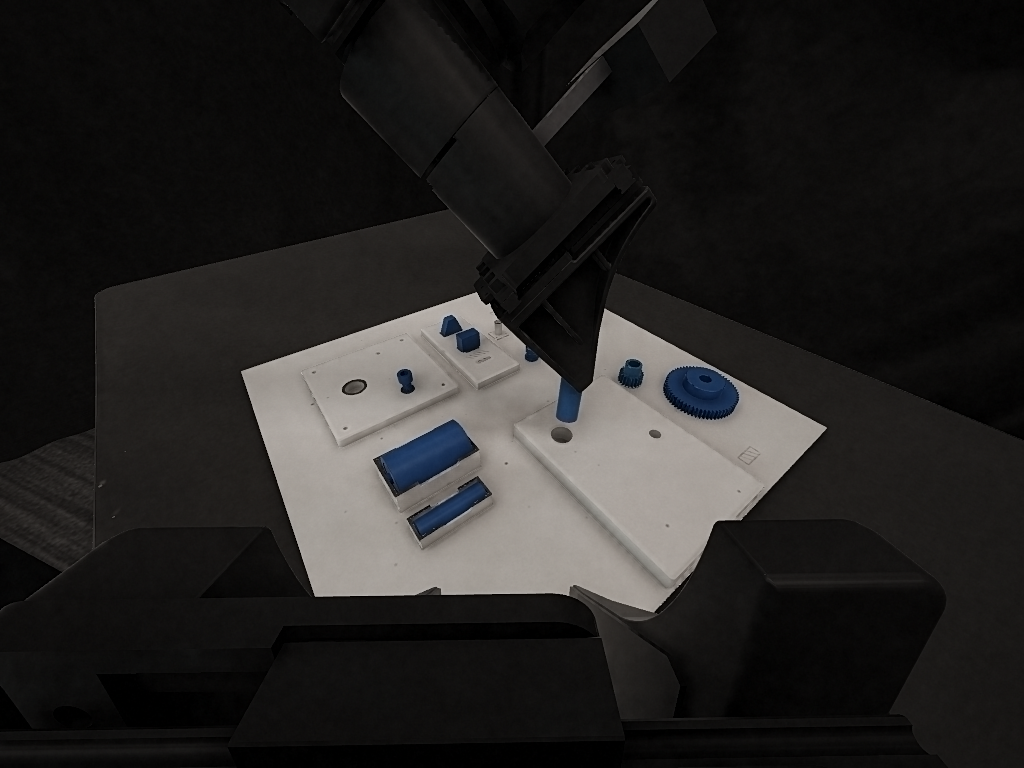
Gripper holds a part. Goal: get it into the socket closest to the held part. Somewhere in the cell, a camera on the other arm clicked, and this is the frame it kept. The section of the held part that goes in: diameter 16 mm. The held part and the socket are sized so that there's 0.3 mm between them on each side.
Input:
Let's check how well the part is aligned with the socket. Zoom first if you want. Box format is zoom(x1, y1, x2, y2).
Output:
zoom(490, 360, 610, 480)
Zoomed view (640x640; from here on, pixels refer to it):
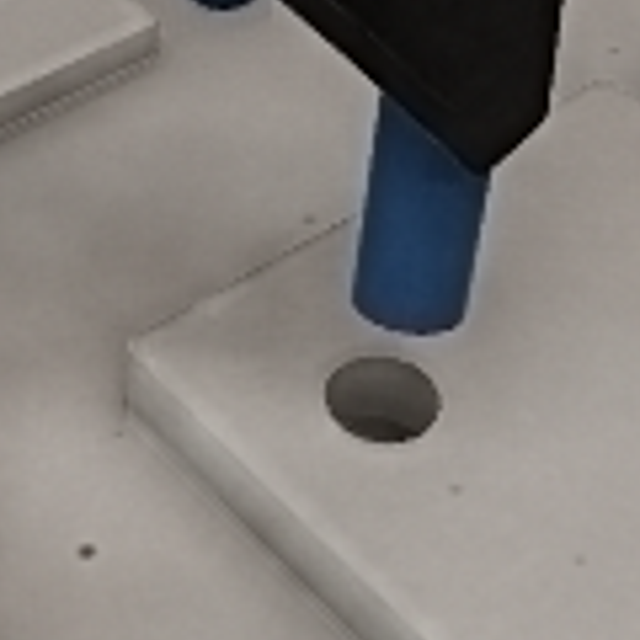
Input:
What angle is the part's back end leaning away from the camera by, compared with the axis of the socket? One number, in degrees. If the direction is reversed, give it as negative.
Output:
+16
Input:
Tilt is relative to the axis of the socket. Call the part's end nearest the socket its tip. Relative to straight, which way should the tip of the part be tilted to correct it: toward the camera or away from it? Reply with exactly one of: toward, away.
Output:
away
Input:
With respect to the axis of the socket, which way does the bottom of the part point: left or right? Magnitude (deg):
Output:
1° left
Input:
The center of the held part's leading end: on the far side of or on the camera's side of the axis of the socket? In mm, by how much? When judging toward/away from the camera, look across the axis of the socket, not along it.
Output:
5 mm to the camera's side
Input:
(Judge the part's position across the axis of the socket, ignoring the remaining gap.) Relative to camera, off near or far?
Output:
Near
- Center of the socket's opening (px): (382, 398)
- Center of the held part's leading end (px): (407, 307)
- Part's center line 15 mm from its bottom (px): (423, 209)
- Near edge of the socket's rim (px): (376, 441)
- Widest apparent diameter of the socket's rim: 115 px
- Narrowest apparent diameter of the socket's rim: 85 px
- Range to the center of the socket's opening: 30.0 cm
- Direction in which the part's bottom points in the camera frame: [-0.07, 0.90, 0.42]
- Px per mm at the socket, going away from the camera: 5.1
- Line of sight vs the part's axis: 61°
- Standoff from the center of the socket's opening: 24 mm
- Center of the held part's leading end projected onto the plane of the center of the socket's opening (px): (392, 424)
